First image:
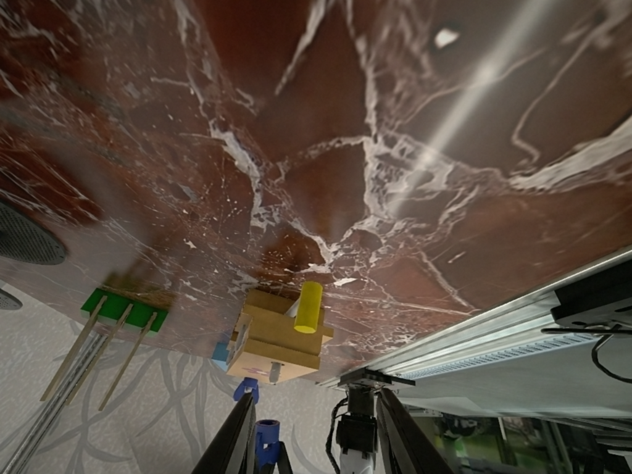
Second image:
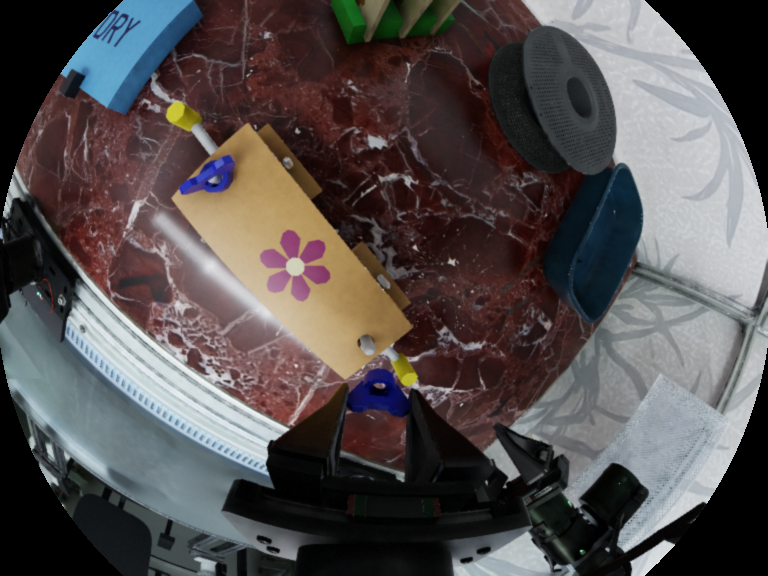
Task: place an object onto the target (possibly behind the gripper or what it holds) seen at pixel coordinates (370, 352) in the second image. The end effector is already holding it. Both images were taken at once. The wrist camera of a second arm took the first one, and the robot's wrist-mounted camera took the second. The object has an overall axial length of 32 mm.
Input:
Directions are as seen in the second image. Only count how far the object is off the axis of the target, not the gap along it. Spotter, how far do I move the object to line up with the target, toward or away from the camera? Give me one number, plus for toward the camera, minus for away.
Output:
+3.9 mm
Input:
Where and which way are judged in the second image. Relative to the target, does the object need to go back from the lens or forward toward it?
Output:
Forward toward the lens, 3.9 mm.
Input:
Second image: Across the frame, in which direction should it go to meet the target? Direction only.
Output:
right
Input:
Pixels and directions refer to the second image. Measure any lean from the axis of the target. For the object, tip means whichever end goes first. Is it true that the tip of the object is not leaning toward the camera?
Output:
Yes
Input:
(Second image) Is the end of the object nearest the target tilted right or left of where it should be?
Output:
right
